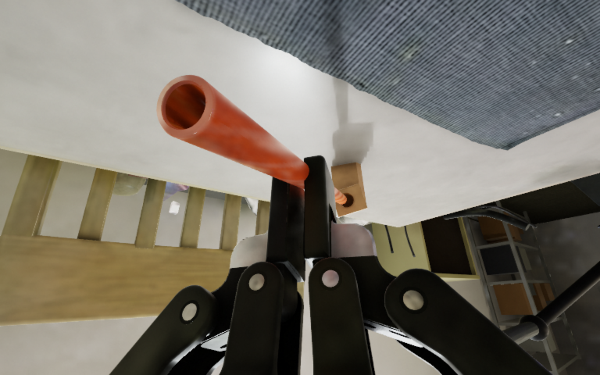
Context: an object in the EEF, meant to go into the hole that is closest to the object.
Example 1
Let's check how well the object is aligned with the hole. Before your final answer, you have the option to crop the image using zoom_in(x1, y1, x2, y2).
zoom_in(280, 150, 380, 250)
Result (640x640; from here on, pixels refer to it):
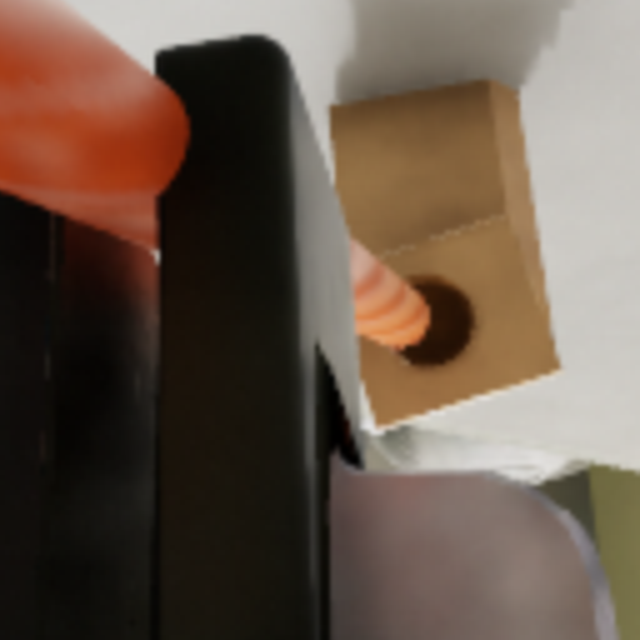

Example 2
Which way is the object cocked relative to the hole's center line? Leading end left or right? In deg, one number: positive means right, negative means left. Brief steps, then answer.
Leading end at (399, 316)
50 mm back along its center line: (359, 293)
If it were straight, that would be at (370, 297)
The difference has a component of 10.3 px left
At about 8.71 px/mm, that's 10.3 / 8.71 = 1.2 mm
Its rear end leans asin(1.2 / 50) = 1° that way, so its leading end points right
Answer: 1

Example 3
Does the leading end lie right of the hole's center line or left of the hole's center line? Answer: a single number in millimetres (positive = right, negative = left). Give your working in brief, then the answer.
Leading end at (399, 316), hole at (425, 320)
Gap along the axis ≈ 1.8 mm
Pushed straight in, it lands at (399, 317)
Its miss has a component of 25.9 px left
Scale that way ≈ 7.06 px/mm
Offset = 25.9 / 7.06 = 3.7 mm
Answer: -3.7
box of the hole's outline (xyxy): [378, 273, 473, 367]
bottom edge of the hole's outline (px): (426, 367)
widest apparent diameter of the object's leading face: 61 px
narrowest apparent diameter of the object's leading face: 60 px
